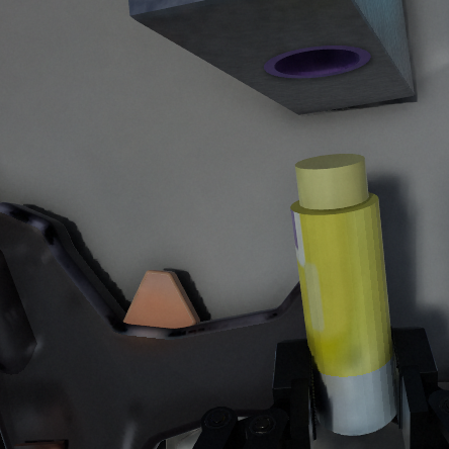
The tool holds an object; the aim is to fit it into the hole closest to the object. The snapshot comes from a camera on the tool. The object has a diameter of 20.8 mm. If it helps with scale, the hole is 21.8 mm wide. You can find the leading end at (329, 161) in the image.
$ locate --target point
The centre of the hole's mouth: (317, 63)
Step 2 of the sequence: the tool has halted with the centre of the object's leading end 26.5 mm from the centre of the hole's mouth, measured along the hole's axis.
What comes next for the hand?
Tilt the object's back end 19° closer to the camera, pivoting on its leading end. Move the object 11 mm farther from the camera. Then guide it straight in.
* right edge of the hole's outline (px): (360, 58)
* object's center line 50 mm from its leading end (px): (351, 357)
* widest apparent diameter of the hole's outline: 87 px
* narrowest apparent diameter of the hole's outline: 25 px
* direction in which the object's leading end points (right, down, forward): [-0.10, -0.97, -0.23]
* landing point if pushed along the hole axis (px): (316, 50)
